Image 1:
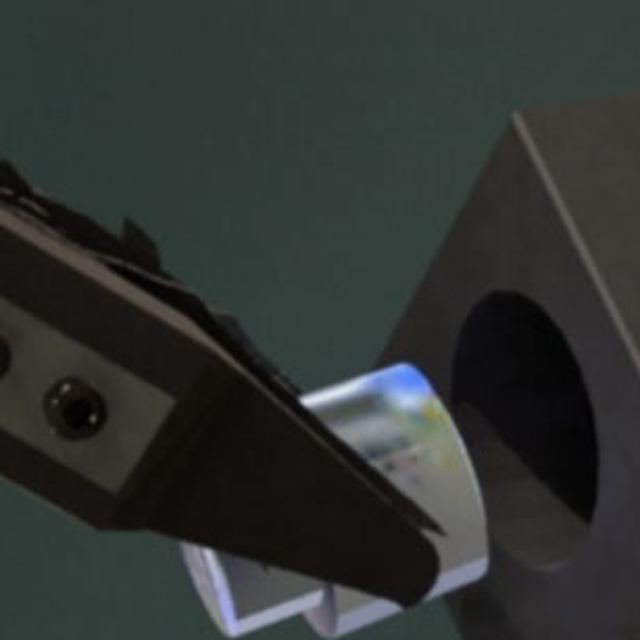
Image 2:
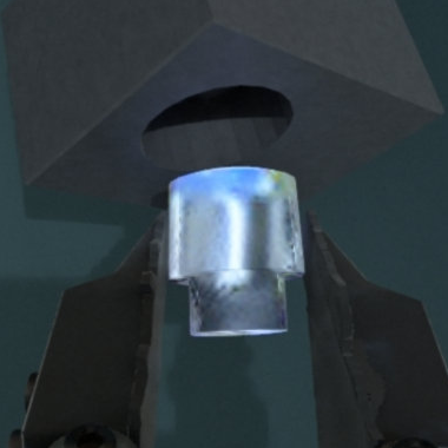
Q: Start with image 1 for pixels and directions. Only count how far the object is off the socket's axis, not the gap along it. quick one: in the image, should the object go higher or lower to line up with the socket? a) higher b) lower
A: a

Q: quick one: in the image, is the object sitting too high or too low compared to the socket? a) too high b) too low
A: b

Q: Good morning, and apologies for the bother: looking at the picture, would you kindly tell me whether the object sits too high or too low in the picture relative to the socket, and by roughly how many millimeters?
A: Too low, by 2.2 mm

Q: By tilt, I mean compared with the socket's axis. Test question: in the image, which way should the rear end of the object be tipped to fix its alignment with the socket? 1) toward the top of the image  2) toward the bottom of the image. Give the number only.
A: 1

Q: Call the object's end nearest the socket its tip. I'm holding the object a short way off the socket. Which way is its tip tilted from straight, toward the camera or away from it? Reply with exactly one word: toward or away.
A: toward
